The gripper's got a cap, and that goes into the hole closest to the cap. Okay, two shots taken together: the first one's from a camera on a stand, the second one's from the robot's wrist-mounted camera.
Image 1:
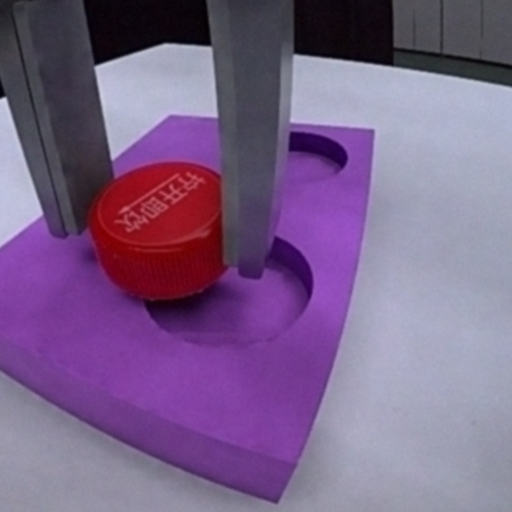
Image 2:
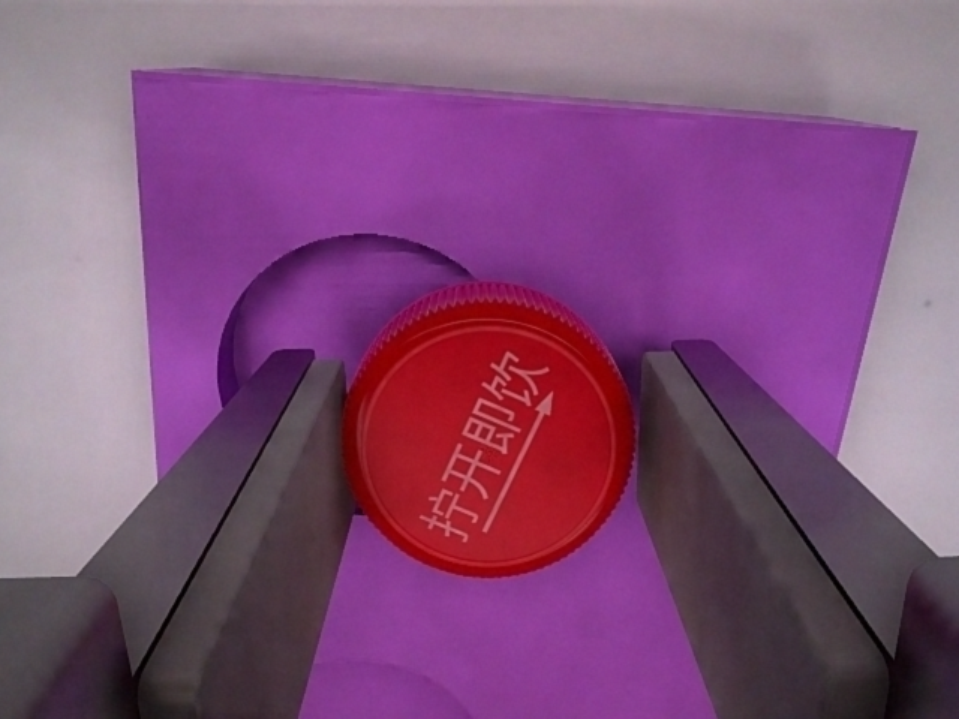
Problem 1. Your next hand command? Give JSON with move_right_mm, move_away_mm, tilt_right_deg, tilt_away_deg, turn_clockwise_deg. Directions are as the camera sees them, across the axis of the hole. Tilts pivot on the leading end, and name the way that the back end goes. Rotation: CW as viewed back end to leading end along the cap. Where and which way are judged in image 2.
{"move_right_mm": -13.5, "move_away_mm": -0.3, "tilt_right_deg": 2, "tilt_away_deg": 6, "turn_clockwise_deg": 0}
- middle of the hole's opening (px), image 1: (227, 279)
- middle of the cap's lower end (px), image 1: (168, 245)
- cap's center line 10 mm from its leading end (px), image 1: (162, 209)
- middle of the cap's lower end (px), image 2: (486, 412)
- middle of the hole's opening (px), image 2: (370, 383)
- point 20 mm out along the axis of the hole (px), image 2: (350, 462)
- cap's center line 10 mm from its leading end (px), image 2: (488, 441)
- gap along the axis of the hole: 5.1 mm
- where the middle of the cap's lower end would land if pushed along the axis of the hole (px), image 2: (485, 394)
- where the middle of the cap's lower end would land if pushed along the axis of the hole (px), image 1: (170, 263)
